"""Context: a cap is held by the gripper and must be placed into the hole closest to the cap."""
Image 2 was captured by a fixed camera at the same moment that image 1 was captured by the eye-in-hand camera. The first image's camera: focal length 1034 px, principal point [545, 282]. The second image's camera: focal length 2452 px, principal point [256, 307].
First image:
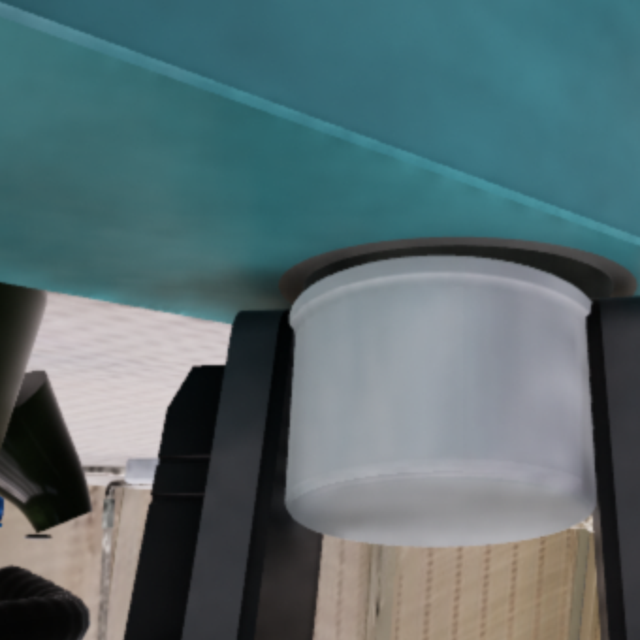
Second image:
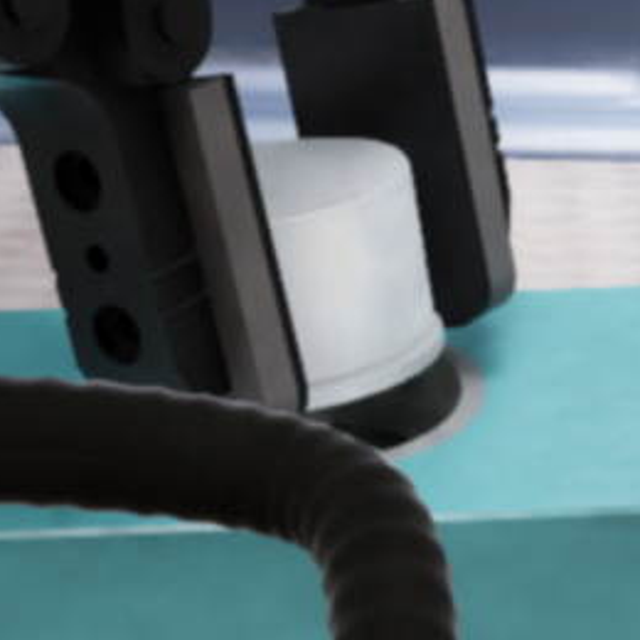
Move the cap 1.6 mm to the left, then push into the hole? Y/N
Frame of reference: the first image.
No. That move goes the wrong way. Tilt the cap's tail end 10° away from the viewer, pivoting on its leading end. Shift the cap 1.6 mm to the right. Then push it straight in.
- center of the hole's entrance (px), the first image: [460, 293]
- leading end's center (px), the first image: [445, 324]
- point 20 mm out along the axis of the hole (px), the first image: [460, 471]
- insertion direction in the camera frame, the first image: [-0.02, -0.96, 0.28]
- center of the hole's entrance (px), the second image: [305, 388]
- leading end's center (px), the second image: [292, 362]
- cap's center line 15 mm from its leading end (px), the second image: [271, 233]
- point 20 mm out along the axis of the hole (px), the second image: [301, 222]
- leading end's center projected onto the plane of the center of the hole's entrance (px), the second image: [293, 392]
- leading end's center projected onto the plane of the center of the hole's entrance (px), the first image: [446, 292]
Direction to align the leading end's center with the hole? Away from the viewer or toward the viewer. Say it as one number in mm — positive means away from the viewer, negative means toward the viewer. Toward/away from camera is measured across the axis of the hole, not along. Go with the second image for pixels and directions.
+0.9
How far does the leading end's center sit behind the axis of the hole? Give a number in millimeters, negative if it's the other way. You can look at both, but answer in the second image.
-0.9
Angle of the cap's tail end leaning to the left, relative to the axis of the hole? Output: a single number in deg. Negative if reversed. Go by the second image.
+7
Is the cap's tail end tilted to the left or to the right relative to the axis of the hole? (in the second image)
left
